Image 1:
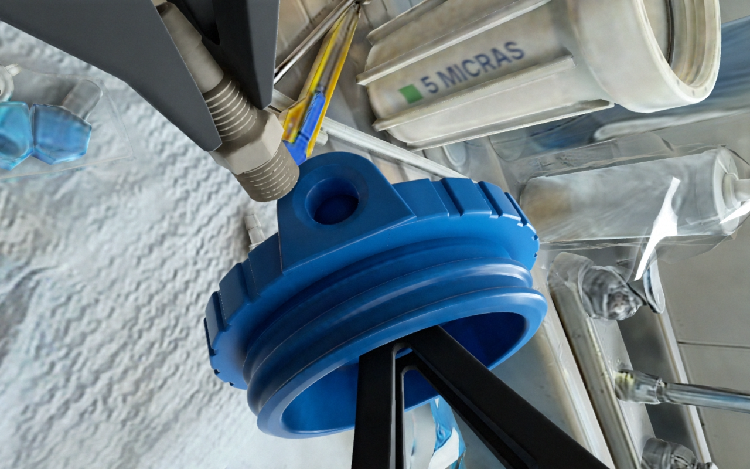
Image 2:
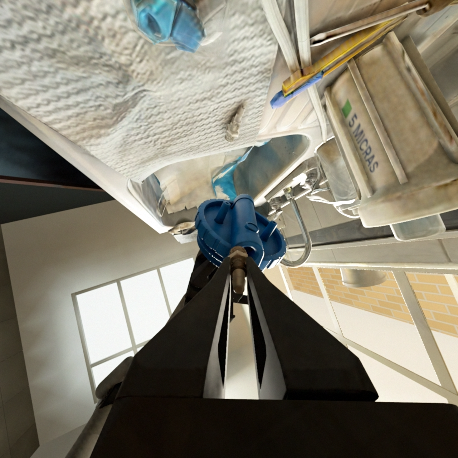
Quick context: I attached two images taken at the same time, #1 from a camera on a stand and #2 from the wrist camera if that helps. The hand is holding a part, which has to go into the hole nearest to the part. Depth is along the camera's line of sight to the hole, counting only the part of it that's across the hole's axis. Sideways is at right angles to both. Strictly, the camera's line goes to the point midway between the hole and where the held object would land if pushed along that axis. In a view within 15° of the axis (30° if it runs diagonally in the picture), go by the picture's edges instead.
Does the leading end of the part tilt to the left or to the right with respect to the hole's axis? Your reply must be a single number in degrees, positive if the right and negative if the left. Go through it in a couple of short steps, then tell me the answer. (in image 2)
Leading end at [237, 253]
30 mm back along its center line: [238, 274]
If it were straight, that would be at [238, 283]
The difference has a component of 1.2 px to the right
At about 1.57 px/mm, that's 1.2 / 1.57 = 0.8 mm
Its tail end leans asin(0.8 / 30) = 2° that way, so its leading end points to the left
Answer: -2

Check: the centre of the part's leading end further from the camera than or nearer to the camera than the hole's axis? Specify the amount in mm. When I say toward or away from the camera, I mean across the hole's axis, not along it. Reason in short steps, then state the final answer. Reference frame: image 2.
Image 2: leading end at [237, 253], hole at [247, 254]
Image 1: leading end at [274, 182], hole at [330, 196]
Let g be the gap along the axis, d the offset away from image 2's camera, and s the offset to the right in image 2
s ≈ -7.7 mm
In image 2 it looks -1.3 mm out along the axis: 0.65 g + 0.76 d + 0.03 s = -1.3
In image 1 it looks 8.3 mm out along the axis: 0.58 g - 0.74 d + 0.35 s = 8.3
Solving: g = 8.2 mm, d = -8.4 mm
Answer: Nearer, 8.4 mm

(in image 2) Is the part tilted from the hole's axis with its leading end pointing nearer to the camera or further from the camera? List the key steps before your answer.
If it were straight, the part would be seen about 40° from end-on
It's seen about 26° from end-on
Its tail end leans 40 - 26 = 14° nearer to the camera, so its leading end points further from the camera
Answer: Further

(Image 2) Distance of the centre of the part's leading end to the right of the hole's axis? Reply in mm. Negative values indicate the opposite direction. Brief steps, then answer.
Leading end at [237, 253], hole at [247, 254]
Gap along the axis ≈ 8.1 mm
Pushed straight in, it lands at [237, 246]
Its miss has a component of 9.1 px to the left
Scale that way ≈ 1.18 px/mm
Offset = 9.1 / 1.18 = 7.7 mm
Answer: -7.7
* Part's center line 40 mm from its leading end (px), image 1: [172, 33]
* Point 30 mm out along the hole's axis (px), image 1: [293, 115]
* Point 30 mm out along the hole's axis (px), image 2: [249, 282]
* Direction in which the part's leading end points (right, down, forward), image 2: [0.03, -0.31, 0.95]
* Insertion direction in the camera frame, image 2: [0.04, -0.53, 0.85]
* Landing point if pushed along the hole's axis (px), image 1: [285, 200]
